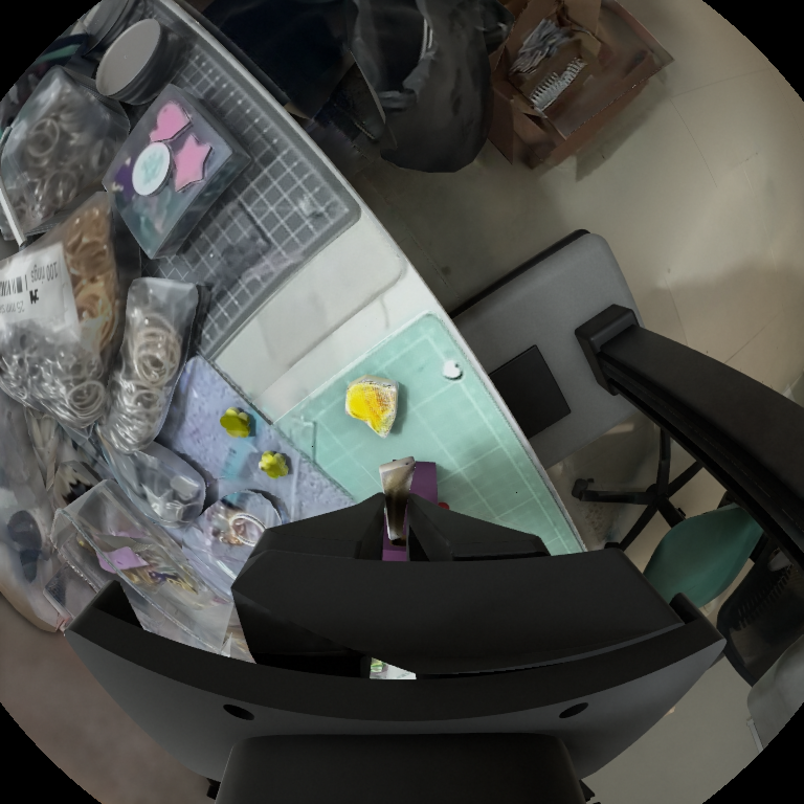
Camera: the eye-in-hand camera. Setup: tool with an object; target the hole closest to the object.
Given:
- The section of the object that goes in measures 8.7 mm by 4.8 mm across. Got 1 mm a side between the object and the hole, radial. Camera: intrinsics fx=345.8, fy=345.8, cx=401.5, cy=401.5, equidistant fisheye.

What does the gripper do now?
Tilt the object's rear end 7° to the far side, pivoting on its leading end. Turn it 18° clockwise, as seen from its rear end. Move the object 3.7 mm right and 1.8 mm to the far side. Then slide it straight in.
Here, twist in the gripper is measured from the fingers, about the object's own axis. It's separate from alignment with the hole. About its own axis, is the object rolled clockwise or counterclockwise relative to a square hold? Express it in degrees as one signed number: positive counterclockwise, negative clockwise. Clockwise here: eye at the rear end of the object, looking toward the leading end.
14
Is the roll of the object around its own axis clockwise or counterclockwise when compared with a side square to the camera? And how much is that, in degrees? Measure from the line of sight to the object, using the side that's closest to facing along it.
Counterclockwise, 15°
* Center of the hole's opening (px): [403, 540]
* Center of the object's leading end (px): [395, 535]
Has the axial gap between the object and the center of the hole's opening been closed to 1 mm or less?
No
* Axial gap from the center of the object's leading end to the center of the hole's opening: 4.7 mm
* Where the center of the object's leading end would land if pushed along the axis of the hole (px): [394, 543]
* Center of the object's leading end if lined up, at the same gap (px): [403, 533]
